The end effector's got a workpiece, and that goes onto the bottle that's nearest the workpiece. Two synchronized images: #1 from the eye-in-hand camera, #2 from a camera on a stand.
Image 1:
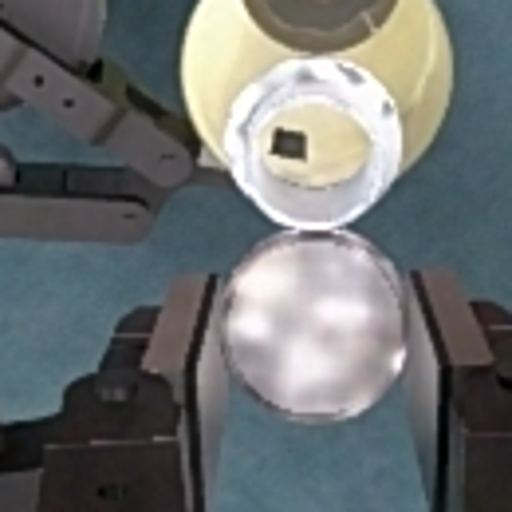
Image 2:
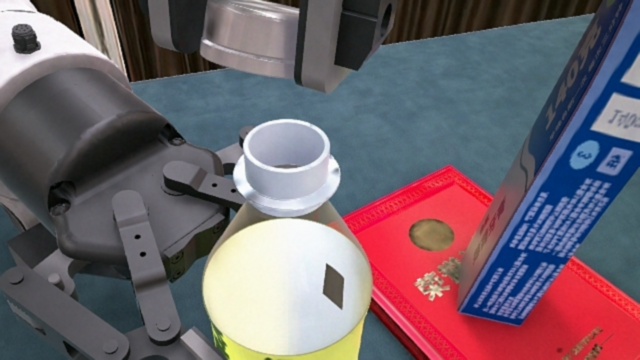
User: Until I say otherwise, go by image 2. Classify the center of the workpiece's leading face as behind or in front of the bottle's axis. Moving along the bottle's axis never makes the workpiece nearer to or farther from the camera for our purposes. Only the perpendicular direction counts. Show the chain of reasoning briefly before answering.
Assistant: Image 2: leading end at [262, 62], bottle at [286, 143]
Image 1: leading end at [314, 319], bottle at [313, 164]
Let g be the gap along the axis, d the offset away from image 2's camera, and s the offset to the right in image 2
s ≈ -5.8 mm
In image 2 it looks 18.2 mm out along the axis: 0.79 g + 0.62 d + 0.02 s = 18.2
In image 1 it looks 22.9 mm out along the axis: 0.34 g - 0.82 d - 0.45 s = 22.9
Solving: g = 32.1 mm, d = -11.4 mm
Answer: In front

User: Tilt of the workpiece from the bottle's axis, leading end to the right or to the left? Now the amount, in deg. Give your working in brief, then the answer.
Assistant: Leading end at [262, 62]
10 mm back along its center line: [269, 17]
If it were straight, that would be at [260, 21]
The difference has a component of 8.2 px to the right
At about 4.62 px/mm, that's 8.2 / 4.62 = 1.8 mm
Its back end leans asin(1.8 / 10) = 10° that way, so its leading end points to the left
Answer: 10° left

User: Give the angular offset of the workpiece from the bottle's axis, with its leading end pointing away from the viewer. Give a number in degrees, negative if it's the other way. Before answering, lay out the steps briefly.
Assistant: If it were straight, the workpiece would be seen about 60° from end-on
It's seen about 80° from end-on
Its back end leans 80 - 60 = 20° away from the viewer, so its leading end points toward the viewer
Answer: -20
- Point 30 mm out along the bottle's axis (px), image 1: [313, 234]
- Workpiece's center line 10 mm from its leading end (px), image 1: [314, 326]
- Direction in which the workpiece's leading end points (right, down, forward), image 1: [0.02, 0.02, 1.00]
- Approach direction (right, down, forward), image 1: [0.02, -0.35, 0.94]
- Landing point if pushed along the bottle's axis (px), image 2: [266, 169]
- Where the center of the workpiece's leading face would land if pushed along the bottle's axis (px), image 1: [315, 232]

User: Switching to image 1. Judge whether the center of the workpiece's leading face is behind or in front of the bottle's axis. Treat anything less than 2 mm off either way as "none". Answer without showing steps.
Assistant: Behind

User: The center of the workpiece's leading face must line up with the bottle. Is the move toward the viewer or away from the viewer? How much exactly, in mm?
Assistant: 12.7 mm toward
